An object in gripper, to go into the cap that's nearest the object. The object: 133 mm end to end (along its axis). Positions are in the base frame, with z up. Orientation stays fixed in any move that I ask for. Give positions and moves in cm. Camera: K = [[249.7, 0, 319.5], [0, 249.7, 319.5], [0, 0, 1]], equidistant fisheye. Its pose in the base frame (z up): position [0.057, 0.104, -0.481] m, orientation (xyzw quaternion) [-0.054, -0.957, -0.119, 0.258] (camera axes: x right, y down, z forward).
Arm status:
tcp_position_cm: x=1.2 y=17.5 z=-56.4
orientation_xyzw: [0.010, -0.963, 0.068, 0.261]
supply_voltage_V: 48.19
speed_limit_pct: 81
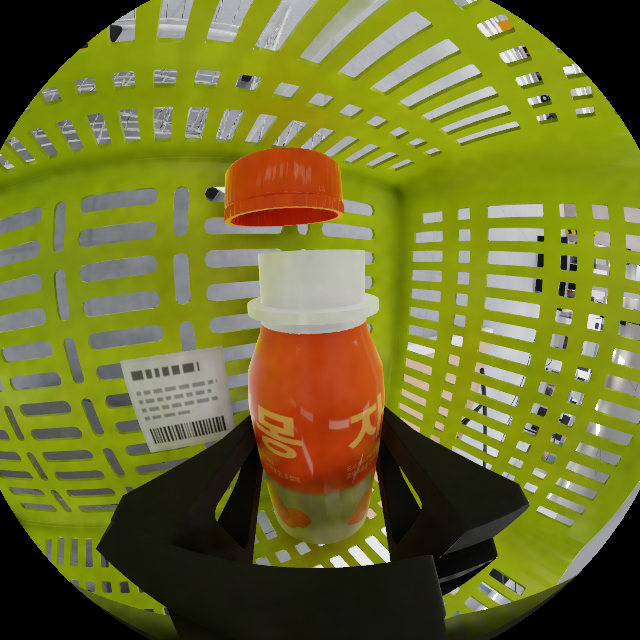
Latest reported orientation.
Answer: [0.010, -0.963, 0.068, 0.261]
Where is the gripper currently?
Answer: x=1.2 y=17.5 z=-56.4
